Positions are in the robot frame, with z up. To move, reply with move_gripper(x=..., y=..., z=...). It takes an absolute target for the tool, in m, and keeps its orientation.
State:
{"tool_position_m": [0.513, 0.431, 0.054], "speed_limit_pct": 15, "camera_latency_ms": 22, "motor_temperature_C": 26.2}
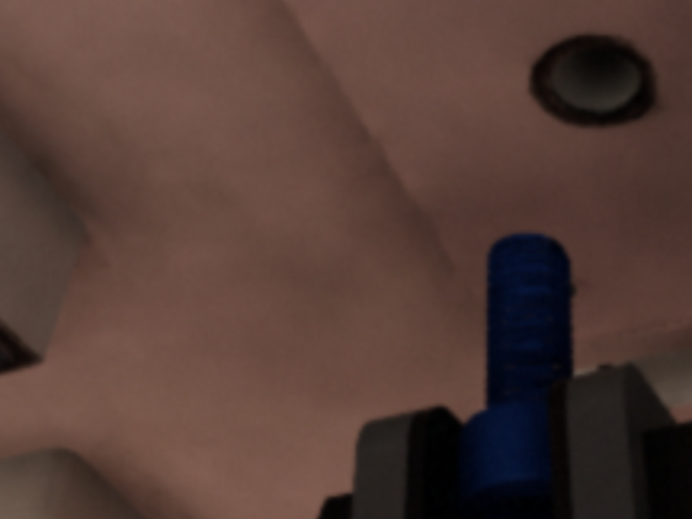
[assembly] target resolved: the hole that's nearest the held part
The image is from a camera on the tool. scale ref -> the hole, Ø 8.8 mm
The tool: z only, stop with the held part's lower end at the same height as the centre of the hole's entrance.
move_gripper(x=0.513, y=0.431, z=0.042)
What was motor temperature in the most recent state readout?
26.2 C
